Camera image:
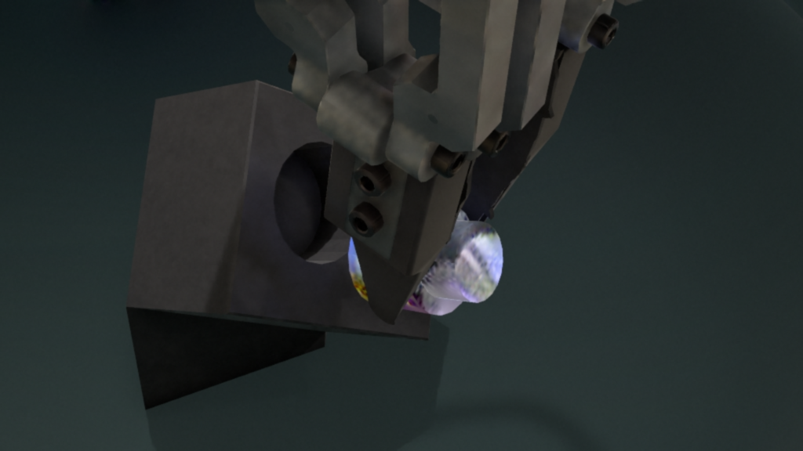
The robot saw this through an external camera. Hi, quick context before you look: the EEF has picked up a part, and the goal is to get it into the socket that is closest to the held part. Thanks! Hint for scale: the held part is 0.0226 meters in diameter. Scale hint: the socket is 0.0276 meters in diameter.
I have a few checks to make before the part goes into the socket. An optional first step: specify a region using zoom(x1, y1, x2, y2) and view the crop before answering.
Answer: zoom(160, 10, 600, 450)
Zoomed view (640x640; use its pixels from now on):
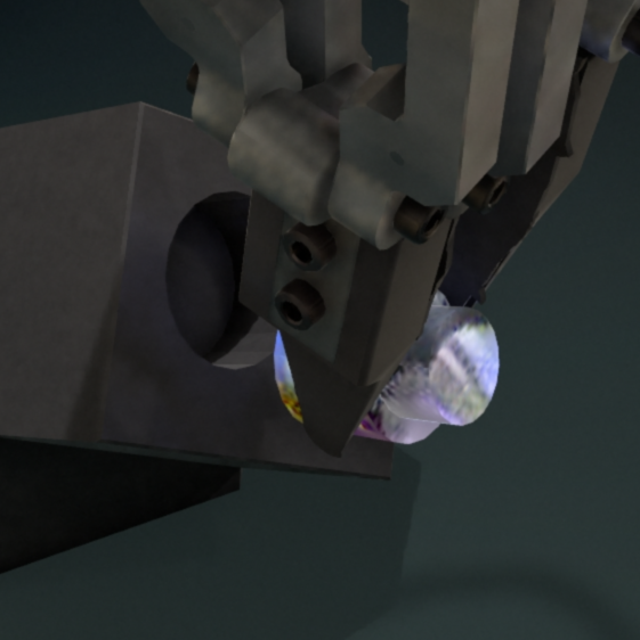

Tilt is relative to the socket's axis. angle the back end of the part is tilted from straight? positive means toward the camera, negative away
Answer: -3°

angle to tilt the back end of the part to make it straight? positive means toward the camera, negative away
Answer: +3°

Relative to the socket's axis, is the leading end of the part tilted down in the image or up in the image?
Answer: up

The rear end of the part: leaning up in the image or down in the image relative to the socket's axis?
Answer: down

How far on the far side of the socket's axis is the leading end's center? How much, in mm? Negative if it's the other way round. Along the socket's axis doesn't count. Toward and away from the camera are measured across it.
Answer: -1.0

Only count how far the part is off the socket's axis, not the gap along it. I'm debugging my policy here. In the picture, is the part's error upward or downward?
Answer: Downward

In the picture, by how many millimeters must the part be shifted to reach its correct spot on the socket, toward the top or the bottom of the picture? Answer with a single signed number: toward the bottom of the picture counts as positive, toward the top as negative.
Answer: -11.4 mm

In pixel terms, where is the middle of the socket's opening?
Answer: (235, 280)

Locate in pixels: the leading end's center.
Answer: (320, 353)

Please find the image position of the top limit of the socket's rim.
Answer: (233, 190)

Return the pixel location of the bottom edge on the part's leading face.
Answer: (318, 428)

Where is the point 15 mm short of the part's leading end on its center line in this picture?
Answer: (401, 360)

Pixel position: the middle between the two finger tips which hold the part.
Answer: (372, 390)

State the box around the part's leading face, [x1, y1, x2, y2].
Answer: [269, 279, 368, 427]

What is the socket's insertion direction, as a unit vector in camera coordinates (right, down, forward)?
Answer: [-0.73, 0.02, 0.69]

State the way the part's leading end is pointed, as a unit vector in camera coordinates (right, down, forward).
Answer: [-0.76, -0.05, 0.65]

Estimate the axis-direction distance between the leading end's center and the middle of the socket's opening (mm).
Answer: 19.4 mm

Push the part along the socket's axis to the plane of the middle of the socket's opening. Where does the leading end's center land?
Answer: (232, 353)

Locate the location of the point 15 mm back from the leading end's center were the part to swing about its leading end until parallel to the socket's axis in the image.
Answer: (397, 353)
